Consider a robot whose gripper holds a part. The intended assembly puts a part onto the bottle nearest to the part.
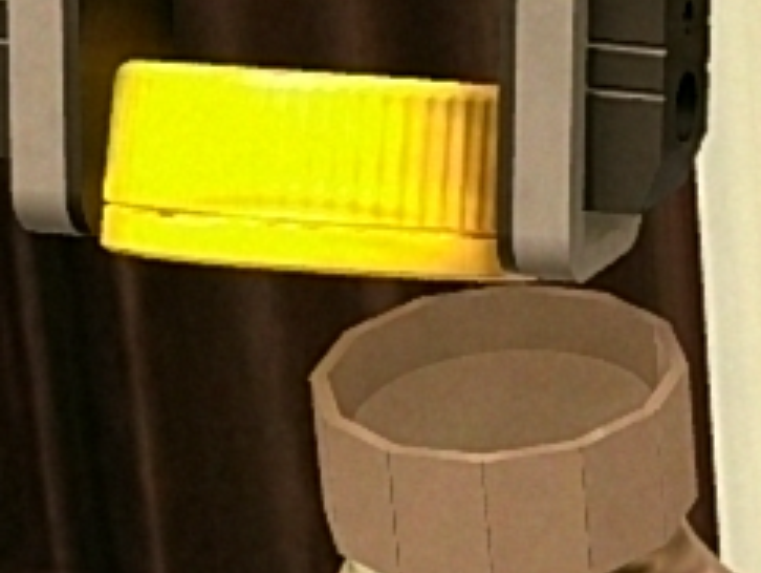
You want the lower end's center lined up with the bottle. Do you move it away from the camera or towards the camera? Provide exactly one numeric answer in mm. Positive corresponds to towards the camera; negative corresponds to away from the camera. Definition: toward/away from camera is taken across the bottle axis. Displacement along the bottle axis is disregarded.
+4.9
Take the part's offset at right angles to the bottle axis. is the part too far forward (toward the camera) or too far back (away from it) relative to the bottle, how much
too far back, 4.9 mm
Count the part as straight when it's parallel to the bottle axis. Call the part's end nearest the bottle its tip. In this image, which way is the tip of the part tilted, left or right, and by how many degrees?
Left, 9 degrees
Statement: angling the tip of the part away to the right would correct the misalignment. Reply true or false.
true
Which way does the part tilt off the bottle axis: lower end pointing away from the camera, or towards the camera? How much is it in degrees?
towards, 24°
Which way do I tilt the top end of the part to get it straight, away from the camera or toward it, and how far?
Toward the camera, 24 degrees
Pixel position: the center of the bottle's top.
(499, 370)
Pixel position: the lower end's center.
(323, 263)
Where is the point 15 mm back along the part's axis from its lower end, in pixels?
(334, 95)
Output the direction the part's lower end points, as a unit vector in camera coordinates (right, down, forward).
[-0.07, 1.00, 0.06]
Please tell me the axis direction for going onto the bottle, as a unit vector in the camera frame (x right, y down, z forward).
[0.04, 0.88, 0.48]
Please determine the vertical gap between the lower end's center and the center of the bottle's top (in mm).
9.7 mm
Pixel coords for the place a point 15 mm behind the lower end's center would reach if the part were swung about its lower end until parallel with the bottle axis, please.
(307, 111)
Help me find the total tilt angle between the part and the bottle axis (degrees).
26°
